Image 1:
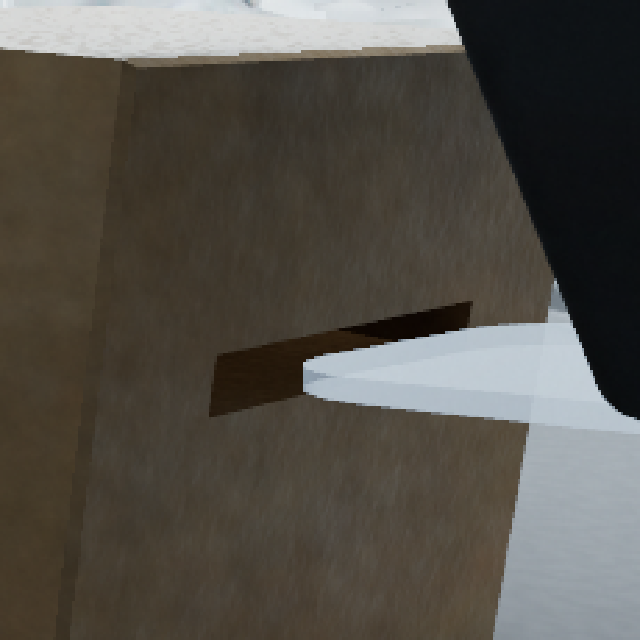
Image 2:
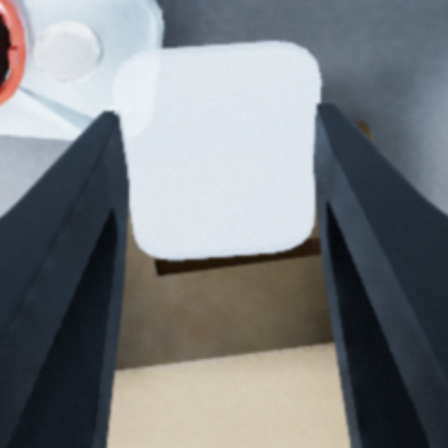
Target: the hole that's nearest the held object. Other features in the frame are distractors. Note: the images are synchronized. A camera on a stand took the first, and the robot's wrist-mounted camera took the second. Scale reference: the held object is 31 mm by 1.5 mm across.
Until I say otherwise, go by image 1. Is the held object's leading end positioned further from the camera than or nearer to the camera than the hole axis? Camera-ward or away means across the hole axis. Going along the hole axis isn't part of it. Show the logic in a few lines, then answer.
Image 1: leading end at (398, 353), hole at (350, 355)
Image 2: leading end at (225, 252), hole at (244, 256)
Let g be the gap along the axis, d the offset away from image 1's camera, and s the offset downward in image 1
s ≈ -0.7 mm
In image 1 it looks 2.7 mm out along the axis: 0.91 g + 0.41 d = 2.7
In image 2 it looks -3.3 mm across the axis (right is positive): -0.96 d + 0.27 s = -3.3
Solving: g = 1.5 mm, d = 3.2 mm
Answer: Further
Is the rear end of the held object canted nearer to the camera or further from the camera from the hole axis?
Nearer
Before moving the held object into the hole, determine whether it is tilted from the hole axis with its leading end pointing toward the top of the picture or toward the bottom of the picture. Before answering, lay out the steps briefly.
Leading end at (398, 353)
10 mm back along its center line: (558, 366)
If it were straight, that would be at (563, 386)
The difference has a component of 18.7 px toward the top of the picture
At about 16.3 px/mm, that's 18.7 / 16.3 = 1.1 mm
Its rear end leans asin(1.1 / 10) = 6° that way, so its leading end points toward the bottom of the picture
Answer: Down
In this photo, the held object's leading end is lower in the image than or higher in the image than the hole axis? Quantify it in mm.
Higher, 0.7 mm
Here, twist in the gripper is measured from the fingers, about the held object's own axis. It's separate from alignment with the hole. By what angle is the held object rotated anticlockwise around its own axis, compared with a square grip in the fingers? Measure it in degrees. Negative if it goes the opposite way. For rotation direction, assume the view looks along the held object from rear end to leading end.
3
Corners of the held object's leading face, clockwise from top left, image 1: (281, 363), (504, 322), (503, 343), (281, 387)
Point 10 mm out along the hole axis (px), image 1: (513, 388)
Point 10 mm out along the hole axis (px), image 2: (237, 214)
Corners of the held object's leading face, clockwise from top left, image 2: (155, 254), (295, 243), (296, 250), (155, 261)
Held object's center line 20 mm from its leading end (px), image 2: (221, 176)
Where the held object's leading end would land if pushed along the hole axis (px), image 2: (226, 258)
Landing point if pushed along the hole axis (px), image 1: (375, 348)
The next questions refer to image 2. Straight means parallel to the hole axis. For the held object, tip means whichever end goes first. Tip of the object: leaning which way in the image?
Left
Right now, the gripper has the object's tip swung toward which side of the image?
Left
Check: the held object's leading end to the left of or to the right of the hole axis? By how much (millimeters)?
Left, 3.3 mm
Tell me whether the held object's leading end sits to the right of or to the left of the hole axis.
Left
